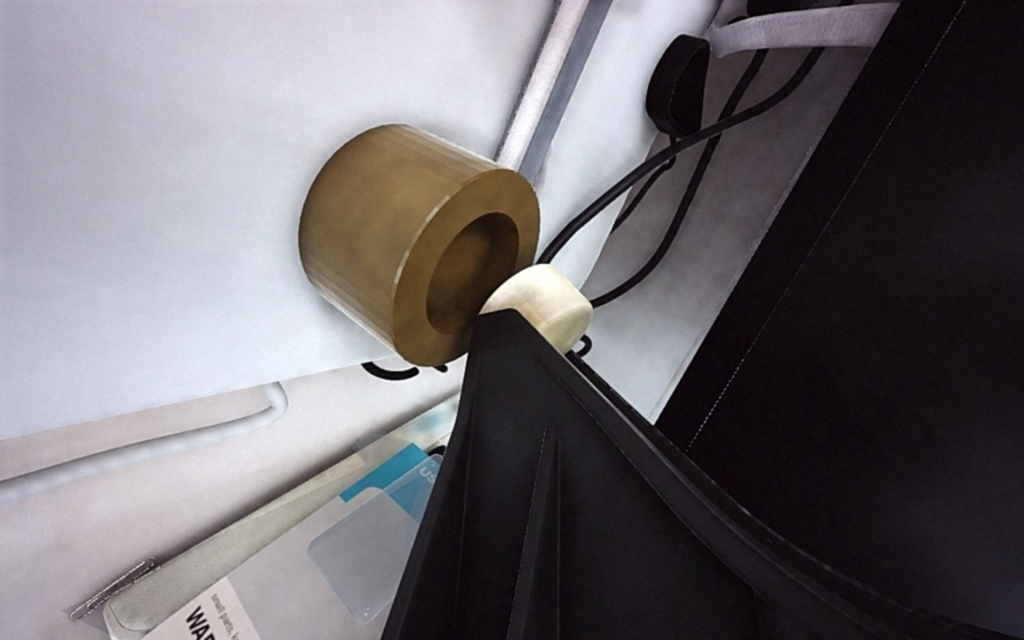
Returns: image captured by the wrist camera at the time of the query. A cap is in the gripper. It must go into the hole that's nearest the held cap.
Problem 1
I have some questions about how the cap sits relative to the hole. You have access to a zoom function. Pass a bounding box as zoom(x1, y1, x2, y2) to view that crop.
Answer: zoom(390, 140, 630, 380)
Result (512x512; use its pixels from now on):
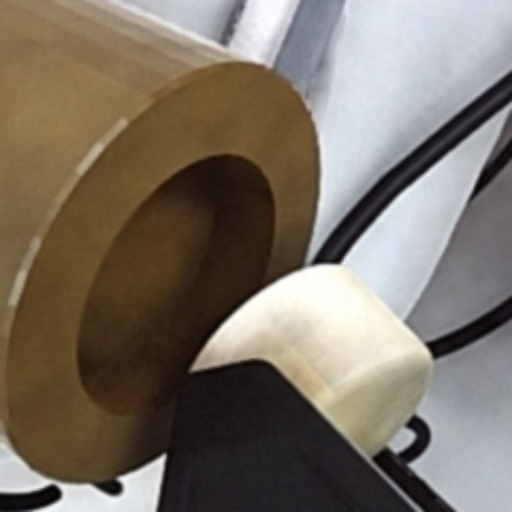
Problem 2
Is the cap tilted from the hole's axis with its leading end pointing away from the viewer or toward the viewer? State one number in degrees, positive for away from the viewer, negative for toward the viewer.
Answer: 1
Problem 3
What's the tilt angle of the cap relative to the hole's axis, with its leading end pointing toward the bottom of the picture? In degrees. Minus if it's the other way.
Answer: -16
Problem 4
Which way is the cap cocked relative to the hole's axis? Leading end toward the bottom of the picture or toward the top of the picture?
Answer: Up
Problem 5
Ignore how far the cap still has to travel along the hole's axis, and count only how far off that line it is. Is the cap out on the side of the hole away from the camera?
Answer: Yes
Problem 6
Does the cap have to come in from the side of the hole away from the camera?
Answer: Yes
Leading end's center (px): (271, 348)
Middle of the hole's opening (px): (184, 291)
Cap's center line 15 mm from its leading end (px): (340, 427)
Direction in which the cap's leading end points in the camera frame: [-0.59, -0.69, 0.41]
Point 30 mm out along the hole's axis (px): (389, 414)
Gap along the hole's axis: 5 mm
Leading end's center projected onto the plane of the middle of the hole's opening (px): (240, 330)
